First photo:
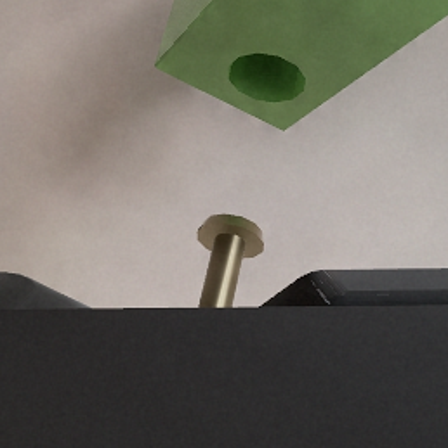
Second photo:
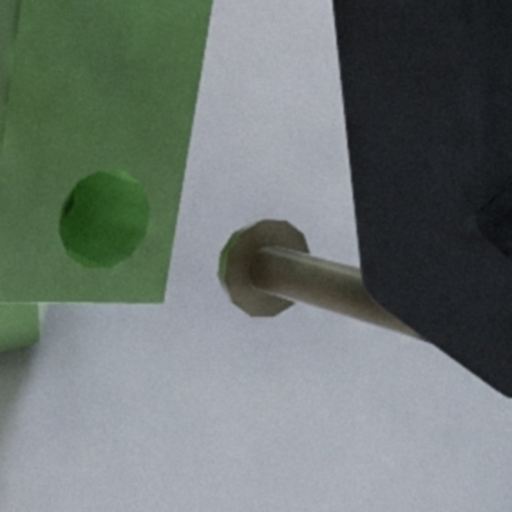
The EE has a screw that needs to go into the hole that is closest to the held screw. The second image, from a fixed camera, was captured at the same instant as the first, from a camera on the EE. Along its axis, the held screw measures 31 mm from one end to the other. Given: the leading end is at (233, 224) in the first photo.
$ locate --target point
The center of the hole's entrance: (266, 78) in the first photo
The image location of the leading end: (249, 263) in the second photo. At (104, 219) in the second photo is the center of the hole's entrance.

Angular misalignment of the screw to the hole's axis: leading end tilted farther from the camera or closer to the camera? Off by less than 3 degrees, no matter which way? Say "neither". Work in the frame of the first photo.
Farther
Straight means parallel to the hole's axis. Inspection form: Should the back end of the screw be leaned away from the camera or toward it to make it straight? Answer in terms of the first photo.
The back end should be leaned 5° away from the camera.
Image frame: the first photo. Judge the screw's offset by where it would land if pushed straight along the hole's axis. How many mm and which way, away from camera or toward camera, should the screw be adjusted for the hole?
1.7 mm away from the camera.
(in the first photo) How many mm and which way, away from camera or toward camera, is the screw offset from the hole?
1.7 mm toward the camera.
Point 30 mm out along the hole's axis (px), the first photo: (231, 236)
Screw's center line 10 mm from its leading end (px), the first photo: (220, 283)
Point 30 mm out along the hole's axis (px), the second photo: (261, 280)
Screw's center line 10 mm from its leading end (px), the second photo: (316, 282)
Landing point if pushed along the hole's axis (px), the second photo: (101, 208)
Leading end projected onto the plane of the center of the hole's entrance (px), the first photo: (267, 73)
